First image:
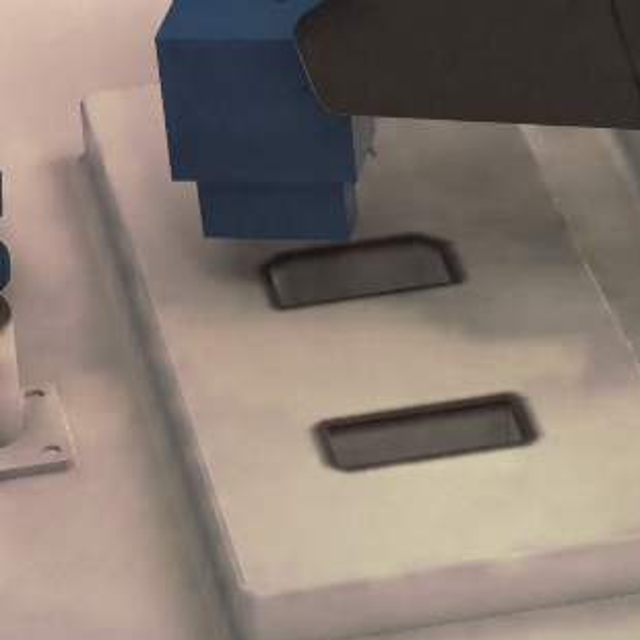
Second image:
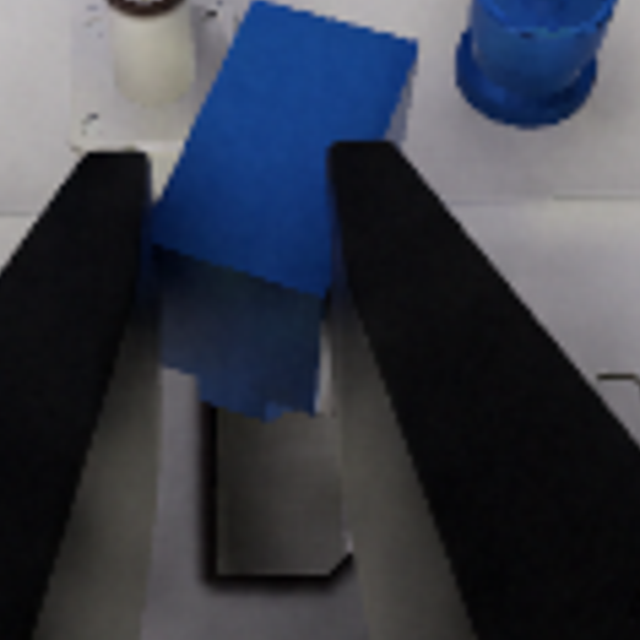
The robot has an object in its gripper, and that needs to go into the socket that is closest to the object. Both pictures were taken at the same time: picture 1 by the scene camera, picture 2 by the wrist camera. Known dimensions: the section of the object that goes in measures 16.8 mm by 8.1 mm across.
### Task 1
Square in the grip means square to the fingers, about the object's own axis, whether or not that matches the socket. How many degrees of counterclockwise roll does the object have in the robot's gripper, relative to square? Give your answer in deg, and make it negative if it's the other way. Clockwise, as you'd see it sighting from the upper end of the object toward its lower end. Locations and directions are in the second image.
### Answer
-22
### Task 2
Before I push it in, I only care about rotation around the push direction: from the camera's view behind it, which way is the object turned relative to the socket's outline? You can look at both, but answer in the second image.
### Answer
Clockwise
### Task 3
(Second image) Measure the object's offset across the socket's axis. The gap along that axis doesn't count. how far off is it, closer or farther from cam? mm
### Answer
farther, 8 mm
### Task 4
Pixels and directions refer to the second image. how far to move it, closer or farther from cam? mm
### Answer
closer, 8 mm
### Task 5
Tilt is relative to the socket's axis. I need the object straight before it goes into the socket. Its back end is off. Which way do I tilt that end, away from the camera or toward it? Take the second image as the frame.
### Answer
Toward the camera.
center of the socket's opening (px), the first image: (358, 268)
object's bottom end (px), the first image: (283, 222)
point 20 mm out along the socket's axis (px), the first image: (349, 112)
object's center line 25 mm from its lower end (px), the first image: (261, 22)
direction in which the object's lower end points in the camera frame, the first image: [0.05, 0.86, 0.51]
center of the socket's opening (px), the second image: (282, 455)
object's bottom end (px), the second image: (280, 326)
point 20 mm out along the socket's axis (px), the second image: (283, 351)
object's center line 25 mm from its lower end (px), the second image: (283, 146)
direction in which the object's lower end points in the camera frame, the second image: [0.04, 0.51, 0.86]
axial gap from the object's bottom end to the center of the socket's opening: 7 mm
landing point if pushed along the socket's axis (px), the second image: (280, 364)
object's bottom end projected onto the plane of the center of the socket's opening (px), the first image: (287, 279)
